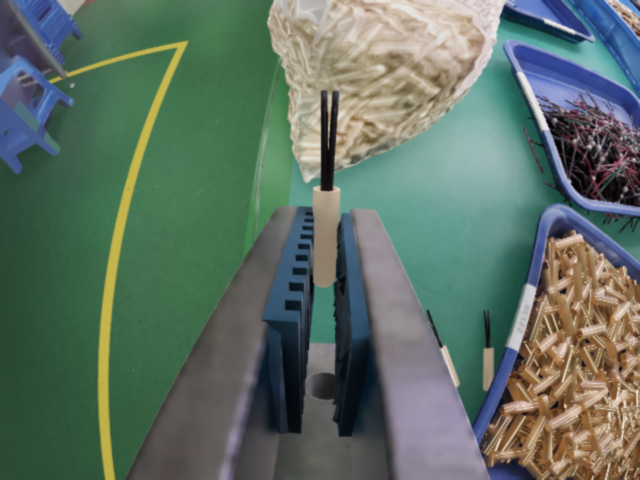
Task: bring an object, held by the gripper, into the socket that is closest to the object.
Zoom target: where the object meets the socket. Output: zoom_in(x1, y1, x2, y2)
zoom_in(130, 130, 480, 480)
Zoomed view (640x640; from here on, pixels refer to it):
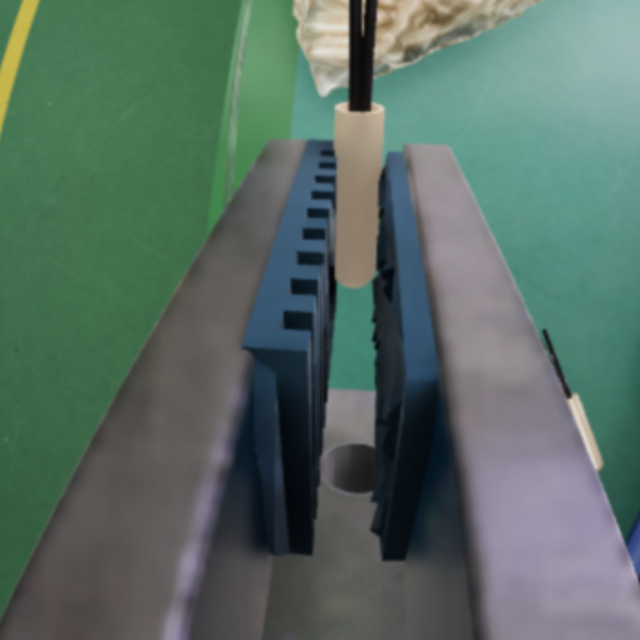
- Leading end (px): (353, 280)
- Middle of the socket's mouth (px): (357, 467)
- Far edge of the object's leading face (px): (354, 269)
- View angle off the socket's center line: 46°
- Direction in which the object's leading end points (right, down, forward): [-0.03, 0.92, 0.39]
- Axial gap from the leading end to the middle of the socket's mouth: 31.2 mm
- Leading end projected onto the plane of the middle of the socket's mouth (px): (343, 457)
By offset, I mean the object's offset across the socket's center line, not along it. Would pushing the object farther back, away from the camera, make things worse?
Yes
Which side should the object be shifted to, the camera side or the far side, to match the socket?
The camera side, 2.2 mm.
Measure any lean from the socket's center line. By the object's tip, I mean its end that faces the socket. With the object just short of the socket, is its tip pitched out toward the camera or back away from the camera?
Back away from the camera
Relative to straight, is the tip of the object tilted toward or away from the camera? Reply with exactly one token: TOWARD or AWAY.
AWAY
